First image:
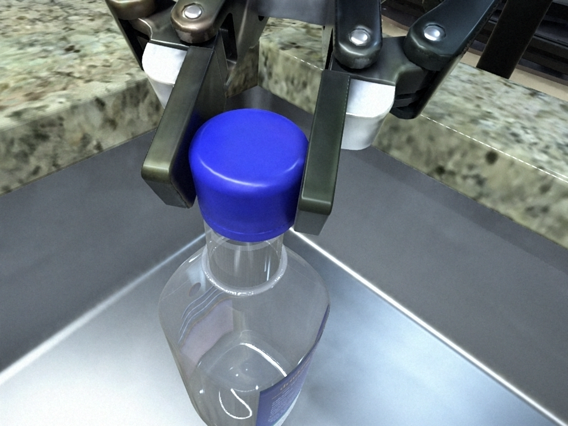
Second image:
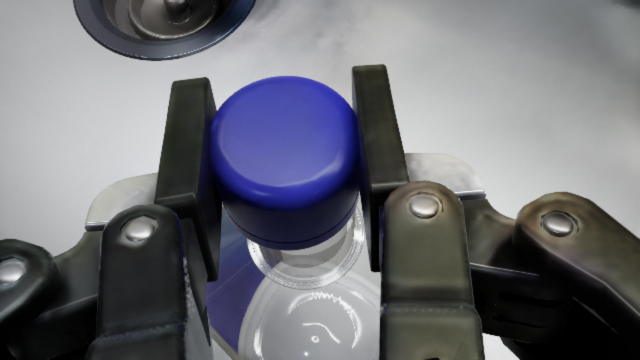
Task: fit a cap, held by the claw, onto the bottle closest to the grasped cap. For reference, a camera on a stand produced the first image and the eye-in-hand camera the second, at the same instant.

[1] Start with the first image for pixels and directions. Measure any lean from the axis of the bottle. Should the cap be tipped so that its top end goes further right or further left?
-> right
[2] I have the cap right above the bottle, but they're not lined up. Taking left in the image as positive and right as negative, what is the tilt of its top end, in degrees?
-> 2°
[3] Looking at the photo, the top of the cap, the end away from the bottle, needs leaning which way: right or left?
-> right
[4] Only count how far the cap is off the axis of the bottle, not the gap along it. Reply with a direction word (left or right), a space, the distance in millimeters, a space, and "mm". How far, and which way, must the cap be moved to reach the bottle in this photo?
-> left 2 mm
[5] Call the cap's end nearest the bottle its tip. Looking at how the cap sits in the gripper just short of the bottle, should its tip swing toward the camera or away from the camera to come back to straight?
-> Its tip should swing 6° toward the camera.
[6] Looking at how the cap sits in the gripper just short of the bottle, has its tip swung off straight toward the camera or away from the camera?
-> Its tip has swung 6° away from the camera.
